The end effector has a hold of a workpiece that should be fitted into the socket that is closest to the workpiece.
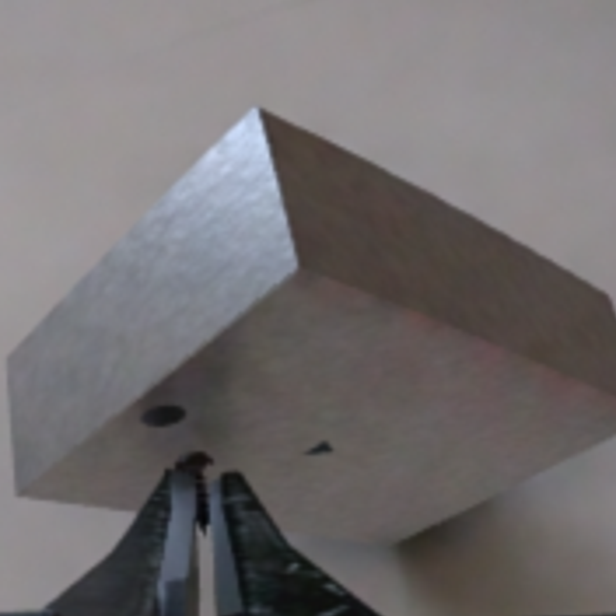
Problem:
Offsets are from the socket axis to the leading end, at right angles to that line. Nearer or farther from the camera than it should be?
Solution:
farther
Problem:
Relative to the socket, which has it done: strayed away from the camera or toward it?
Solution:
away
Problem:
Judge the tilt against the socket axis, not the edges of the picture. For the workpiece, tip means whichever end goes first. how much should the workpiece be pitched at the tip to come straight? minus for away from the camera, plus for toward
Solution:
-12°
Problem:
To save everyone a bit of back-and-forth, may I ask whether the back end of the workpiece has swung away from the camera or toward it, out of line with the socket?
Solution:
Away
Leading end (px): (192, 454)
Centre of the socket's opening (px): (163, 416)
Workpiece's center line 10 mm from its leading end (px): (202, 518)
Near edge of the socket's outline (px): (161, 405)
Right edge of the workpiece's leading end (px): (212, 451)
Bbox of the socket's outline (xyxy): [140, 405, 186, 426]
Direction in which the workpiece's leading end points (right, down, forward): [-0.16, -0.98, 0.14]
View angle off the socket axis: 63 degrees
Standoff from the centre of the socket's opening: 3 mm
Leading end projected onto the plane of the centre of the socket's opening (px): (188, 435)
